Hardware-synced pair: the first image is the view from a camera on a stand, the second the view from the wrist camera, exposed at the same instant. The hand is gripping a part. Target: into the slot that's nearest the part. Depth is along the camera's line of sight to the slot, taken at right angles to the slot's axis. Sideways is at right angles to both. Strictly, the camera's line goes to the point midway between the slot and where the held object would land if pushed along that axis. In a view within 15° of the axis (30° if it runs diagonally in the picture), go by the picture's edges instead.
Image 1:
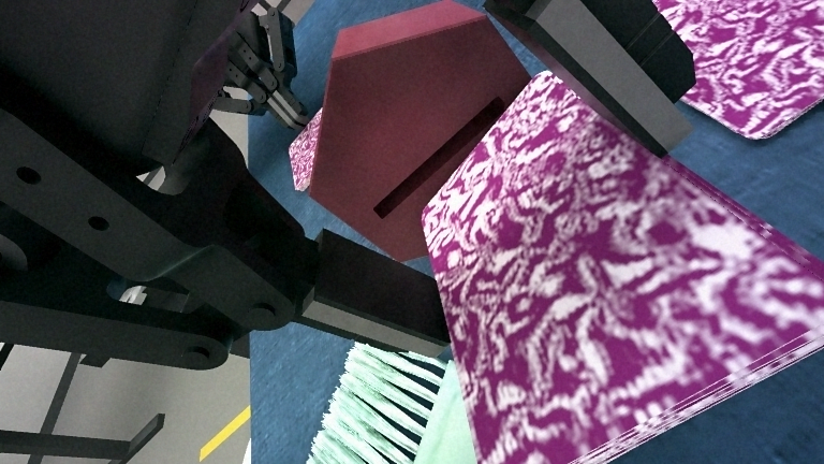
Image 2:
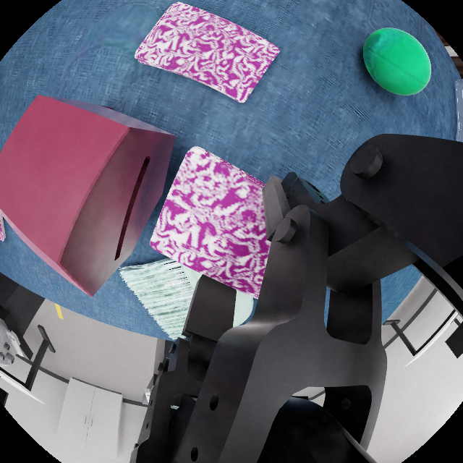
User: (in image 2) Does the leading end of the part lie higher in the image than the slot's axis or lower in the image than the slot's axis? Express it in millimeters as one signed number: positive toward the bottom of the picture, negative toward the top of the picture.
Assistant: -13
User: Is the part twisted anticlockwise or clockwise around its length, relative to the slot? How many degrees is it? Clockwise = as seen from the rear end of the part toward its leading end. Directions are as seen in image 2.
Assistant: anticlockwise, 12°
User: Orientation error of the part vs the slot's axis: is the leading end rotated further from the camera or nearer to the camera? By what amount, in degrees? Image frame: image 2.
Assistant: nearer, 3°
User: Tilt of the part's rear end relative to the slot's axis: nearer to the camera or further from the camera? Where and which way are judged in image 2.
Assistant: further
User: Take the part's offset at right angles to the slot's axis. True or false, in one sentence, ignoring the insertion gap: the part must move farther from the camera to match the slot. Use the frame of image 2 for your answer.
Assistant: True, it must move farther from the camera.
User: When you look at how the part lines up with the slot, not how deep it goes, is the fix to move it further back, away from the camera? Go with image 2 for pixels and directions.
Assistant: Yes
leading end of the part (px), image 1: (478, 151)
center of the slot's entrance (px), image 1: (435, 161)
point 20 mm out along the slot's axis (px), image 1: (445, 188)
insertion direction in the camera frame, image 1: [-0.11, -0.57, 0.82]
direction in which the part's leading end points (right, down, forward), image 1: [-0.12, -0.60, 0.79]
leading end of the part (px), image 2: (164, 202)
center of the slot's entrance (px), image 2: (128, 214)
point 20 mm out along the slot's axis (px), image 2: (162, 233)
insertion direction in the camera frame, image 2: [-0.88, -0.46, -0.14]
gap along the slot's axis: 15 mm
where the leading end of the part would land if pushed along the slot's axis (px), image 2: (137, 187)
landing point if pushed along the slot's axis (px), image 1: (467, 134)
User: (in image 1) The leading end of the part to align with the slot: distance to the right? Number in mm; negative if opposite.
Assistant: -14
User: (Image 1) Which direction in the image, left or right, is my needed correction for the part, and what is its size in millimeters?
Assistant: Left, 14 mm
